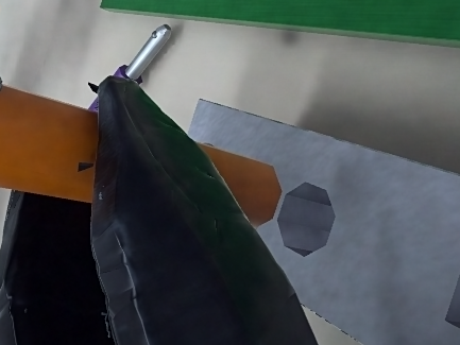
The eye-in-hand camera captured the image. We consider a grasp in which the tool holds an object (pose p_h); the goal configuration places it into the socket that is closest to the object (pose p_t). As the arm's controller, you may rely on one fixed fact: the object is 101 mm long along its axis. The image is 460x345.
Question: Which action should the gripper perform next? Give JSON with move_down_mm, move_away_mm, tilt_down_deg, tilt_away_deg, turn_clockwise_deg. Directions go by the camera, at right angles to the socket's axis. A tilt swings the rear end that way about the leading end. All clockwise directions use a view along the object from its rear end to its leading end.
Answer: {"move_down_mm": 2.8, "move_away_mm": 6.1, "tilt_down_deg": -1, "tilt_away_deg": 8, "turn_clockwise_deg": 0}

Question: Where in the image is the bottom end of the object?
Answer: (253, 193)

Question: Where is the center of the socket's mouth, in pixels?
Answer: (304, 218)

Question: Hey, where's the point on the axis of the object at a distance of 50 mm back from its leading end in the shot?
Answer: (69, 150)

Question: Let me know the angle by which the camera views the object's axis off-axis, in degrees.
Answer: 39°

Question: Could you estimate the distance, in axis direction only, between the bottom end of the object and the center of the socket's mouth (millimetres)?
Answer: 25 mm

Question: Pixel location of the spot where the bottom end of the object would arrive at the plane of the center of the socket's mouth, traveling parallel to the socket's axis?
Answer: (325, 212)

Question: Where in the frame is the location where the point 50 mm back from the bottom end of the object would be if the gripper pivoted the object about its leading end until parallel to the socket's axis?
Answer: (53, 143)
